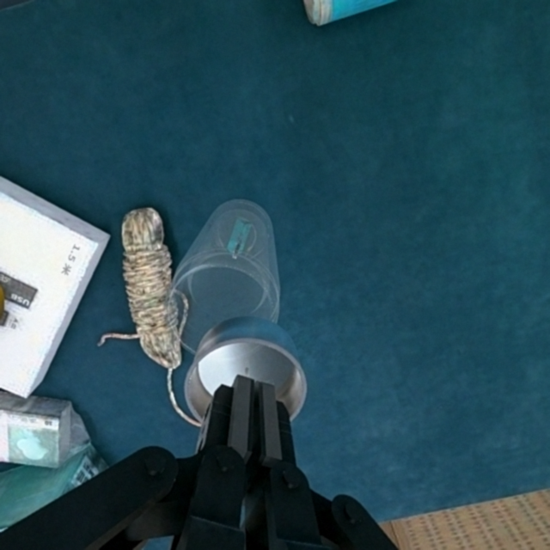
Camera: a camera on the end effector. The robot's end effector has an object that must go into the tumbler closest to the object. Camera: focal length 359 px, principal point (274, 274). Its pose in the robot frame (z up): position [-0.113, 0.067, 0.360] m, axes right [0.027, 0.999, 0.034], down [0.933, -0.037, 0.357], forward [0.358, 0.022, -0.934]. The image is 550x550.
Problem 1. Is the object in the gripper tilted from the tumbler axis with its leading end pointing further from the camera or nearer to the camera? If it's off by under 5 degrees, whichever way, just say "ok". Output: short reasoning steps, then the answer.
If it were straight, the object would be seen about 34° from end-on
It's seen about 35° from end-on
Its back end leans 35 - 34 = 1° further from the camera, so its leading end points nearer to the camera
Answer: ok
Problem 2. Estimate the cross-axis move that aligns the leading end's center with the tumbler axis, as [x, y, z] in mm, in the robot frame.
[-8.8, -14.6, 0.0]
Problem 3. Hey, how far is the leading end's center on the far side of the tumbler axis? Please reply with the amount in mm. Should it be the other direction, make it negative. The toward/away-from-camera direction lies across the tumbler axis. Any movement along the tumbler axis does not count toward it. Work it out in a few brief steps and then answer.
Leading end at (247, 361), tumbler at (221, 314)
Gap along the axis ≈ 31.8 mm
Pushed straight in, it lands at (249, 327)
Its miss has a component of 9.5 px further from the camera
Scale that way ≈ 1.62 px/mm
Offset = 9.5 / 1.62 = 5.9 mm
Answer: 5.9
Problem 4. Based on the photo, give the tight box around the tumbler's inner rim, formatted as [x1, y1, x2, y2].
[170, 267, 271, 356]
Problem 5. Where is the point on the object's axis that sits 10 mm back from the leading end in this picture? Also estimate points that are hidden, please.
(246, 374)
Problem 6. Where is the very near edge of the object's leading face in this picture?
(254, 316)
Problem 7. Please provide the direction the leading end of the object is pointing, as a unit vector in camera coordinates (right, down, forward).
[-0.05, -0.36, 0.93]
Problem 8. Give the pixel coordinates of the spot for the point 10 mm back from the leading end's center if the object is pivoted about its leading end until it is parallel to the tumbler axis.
(246, 374)
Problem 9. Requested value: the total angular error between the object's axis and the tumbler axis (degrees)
1
